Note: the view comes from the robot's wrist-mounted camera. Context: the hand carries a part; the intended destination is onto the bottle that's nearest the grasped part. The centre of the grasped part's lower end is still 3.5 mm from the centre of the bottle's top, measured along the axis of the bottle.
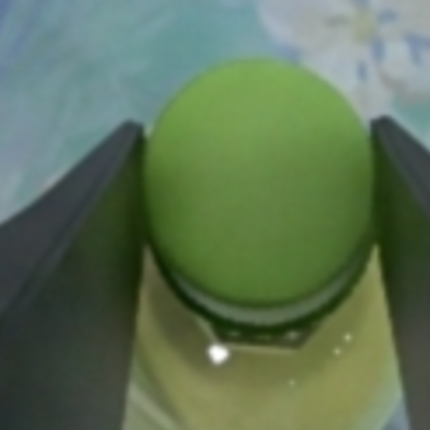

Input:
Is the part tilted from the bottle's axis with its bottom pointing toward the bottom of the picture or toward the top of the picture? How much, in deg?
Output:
Down, 1 deg
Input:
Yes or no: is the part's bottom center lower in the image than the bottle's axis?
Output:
No
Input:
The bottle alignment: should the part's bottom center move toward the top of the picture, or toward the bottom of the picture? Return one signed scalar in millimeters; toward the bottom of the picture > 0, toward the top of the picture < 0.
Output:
4.9
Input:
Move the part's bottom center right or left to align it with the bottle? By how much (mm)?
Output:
Right, 0.5 mm
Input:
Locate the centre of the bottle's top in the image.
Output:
(263, 245)
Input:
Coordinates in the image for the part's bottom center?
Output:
(260, 203)
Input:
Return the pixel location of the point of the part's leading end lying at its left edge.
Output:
(141, 204)
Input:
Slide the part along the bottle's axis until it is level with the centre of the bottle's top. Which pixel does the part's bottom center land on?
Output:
(259, 207)
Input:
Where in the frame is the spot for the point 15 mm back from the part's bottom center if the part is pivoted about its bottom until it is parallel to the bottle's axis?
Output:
(268, 184)
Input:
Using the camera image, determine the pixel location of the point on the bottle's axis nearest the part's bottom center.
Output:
(265, 241)
